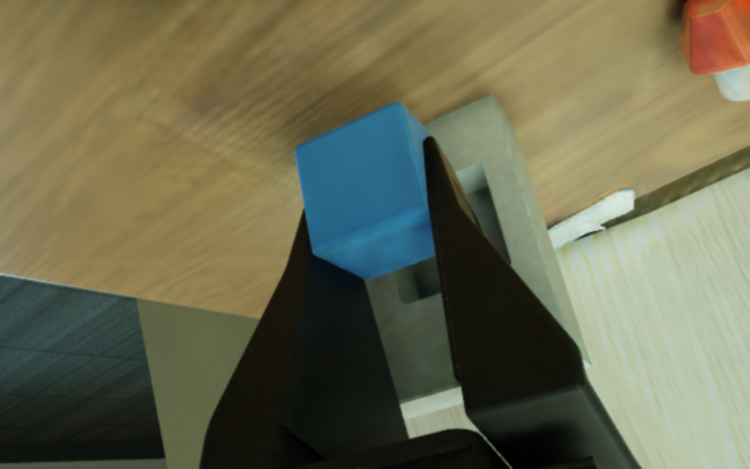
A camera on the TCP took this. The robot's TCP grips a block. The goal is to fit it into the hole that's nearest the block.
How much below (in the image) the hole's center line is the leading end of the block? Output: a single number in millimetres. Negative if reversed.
3.5
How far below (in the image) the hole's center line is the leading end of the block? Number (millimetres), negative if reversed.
3.5
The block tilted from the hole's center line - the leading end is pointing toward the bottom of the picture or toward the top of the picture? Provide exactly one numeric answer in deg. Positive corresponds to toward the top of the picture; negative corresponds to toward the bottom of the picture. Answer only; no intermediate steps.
1
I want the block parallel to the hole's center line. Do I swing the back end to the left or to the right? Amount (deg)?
1° left
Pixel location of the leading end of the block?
[404, 212]
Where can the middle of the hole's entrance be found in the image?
[441, 233]
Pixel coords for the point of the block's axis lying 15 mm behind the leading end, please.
[380, 194]
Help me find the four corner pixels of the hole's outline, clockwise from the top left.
[379, 203], [481, 161], [512, 267], [401, 306]
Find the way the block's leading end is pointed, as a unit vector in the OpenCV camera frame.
[0.44, 0.28, 0.85]
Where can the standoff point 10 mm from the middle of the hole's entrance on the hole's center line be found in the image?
[429, 223]
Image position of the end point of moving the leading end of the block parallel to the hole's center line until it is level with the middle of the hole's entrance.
[443, 243]
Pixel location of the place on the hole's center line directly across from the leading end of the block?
[402, 200]
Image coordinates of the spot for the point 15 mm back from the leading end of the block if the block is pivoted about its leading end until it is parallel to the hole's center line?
[380, 193]
